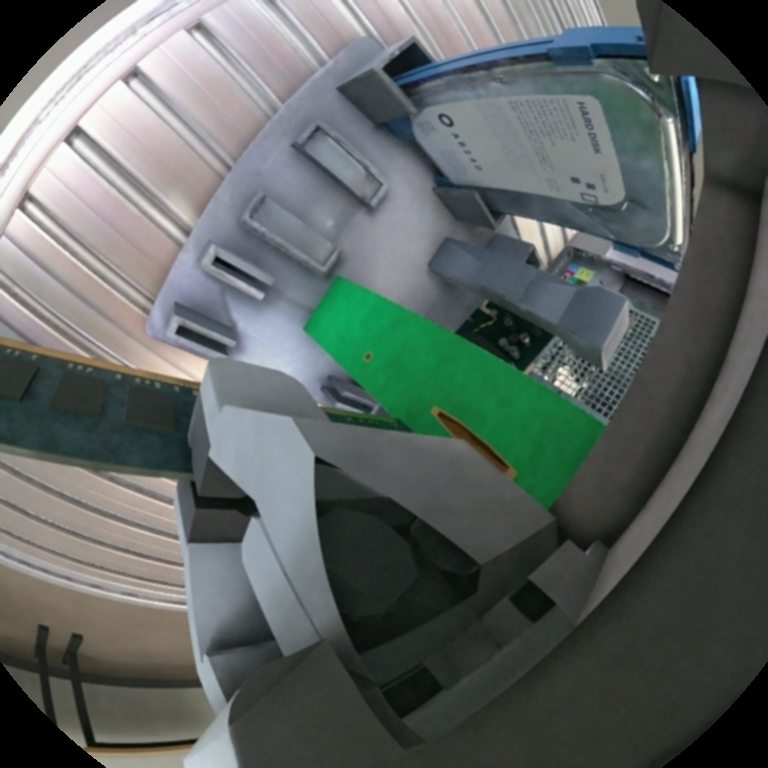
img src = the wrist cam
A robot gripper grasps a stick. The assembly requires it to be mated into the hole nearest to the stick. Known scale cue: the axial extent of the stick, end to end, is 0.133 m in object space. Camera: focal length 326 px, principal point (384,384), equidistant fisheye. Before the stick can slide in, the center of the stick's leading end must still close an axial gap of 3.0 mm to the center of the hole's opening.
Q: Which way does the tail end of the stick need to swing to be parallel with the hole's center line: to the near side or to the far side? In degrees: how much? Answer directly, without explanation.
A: near side, 1°

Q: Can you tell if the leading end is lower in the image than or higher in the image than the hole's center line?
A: lower

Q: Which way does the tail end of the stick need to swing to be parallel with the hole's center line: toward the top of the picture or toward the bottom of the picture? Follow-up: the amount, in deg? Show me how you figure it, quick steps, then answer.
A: Leading end at (426,445)
50 mm back along its center line: (293,434)
If it were straight, that would be at (304,405)
The difference has a component of 31.2 px toward the bottom of the picture
At about 4.43 px/mm, that's 31.2 / 4.43 = 7.0 mm
Its tail end leans asin(7.0 / 50) = 8° that way, so its leading end points toward the top of the picture
=> up, 8°

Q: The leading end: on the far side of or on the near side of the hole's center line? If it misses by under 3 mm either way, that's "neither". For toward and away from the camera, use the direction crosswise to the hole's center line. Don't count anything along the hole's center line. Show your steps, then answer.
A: Leading end at (426,445), hole at (470,440)
Gap along the axis ≈ 3.0 mm
Pushed straight in, it lands at (430,447)
Its miss has a component of 35.0 px to the far side
Scale that way ≈ 2.62 px/mm
Offset = 35.0 / 2.62 = 13.4 mm
=> far side

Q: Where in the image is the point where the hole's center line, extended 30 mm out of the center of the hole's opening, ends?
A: (418,418)

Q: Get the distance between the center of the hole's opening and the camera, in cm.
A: 10.5 cm

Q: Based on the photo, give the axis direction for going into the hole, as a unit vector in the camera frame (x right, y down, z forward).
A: [0.63, 0.31, 0.71]

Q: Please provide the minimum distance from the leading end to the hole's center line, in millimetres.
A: 14.8 mm
